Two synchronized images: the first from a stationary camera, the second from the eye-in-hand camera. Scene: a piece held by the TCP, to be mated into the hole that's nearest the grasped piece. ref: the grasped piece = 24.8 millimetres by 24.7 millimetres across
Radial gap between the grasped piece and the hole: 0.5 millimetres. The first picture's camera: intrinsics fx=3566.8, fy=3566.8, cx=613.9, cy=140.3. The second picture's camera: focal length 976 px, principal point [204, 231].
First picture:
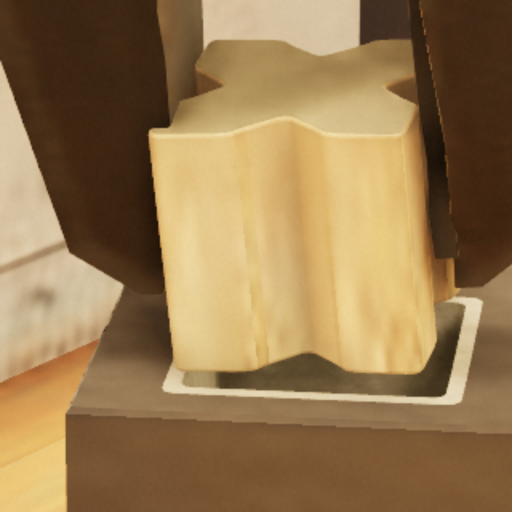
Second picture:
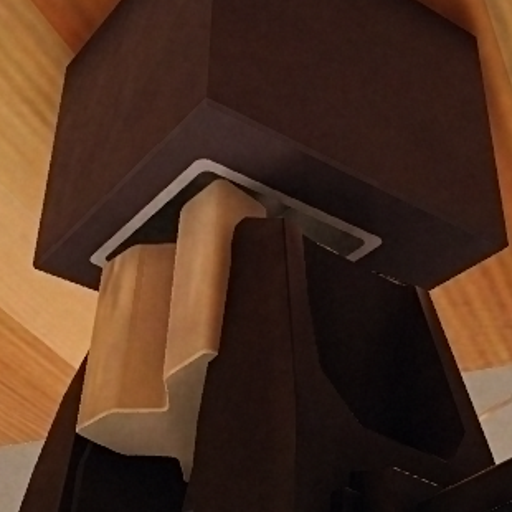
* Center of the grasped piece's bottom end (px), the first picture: [325, 318]
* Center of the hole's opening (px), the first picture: [328, 343]
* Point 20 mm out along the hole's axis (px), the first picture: [330, 151]
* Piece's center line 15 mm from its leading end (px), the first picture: [312, 178]
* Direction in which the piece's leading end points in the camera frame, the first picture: [0.05, 0.92, 0.39]
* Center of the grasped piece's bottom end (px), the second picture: [228, 267]
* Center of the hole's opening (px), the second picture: [231, 251]
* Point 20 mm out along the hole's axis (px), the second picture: [226, 389]
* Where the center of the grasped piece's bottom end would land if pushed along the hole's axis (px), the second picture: [229, 249]
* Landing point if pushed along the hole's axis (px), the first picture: [325, 345]
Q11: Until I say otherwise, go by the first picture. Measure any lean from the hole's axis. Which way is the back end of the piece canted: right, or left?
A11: It's canted left.
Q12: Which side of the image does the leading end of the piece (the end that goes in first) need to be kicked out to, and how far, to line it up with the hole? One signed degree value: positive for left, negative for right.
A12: 6°
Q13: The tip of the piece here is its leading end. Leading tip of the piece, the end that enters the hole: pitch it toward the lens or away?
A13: Toward the lens
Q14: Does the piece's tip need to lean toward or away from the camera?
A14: It needs to lean toward the camera.
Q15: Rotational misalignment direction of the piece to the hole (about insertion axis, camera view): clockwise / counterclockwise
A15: clockwise
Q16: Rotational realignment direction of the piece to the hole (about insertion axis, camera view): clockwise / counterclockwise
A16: counterclockwise
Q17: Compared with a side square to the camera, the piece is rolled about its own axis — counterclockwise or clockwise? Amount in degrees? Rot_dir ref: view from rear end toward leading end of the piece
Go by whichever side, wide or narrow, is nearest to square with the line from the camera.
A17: 15° clockwise
